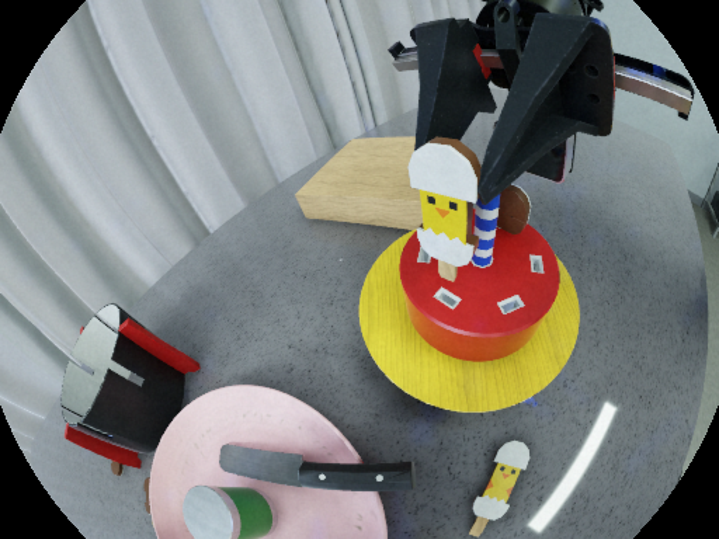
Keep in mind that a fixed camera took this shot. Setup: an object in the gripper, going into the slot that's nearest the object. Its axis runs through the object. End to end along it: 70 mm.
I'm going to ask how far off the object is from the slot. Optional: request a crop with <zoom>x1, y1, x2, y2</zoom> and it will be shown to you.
<zoom>360, 200, 510, 350</zoom>
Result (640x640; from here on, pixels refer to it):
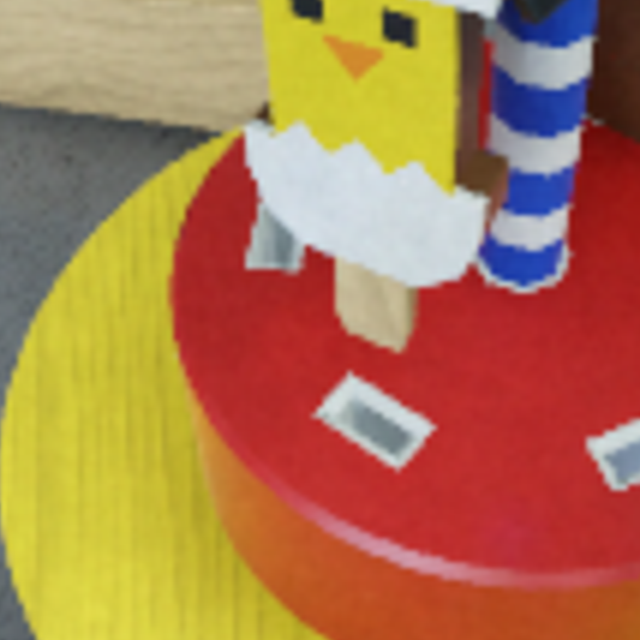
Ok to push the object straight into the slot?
No. Turn the object 9.2° clockwise, as seen from its back end. Then guide it straight in.
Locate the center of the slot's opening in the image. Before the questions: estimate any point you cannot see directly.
(374, 420)
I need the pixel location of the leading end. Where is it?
(375, 338)
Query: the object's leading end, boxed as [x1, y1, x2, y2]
[342, 321, 407, 355]
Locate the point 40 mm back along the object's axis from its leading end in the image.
(373, 59)
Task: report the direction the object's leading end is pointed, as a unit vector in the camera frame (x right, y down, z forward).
[0.24, 0.66, 0.71]
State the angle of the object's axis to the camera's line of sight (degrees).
39.6°
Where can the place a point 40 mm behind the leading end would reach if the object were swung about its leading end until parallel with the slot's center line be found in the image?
(369, 66)
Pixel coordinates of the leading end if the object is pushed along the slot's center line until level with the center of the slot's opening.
(373, 422)
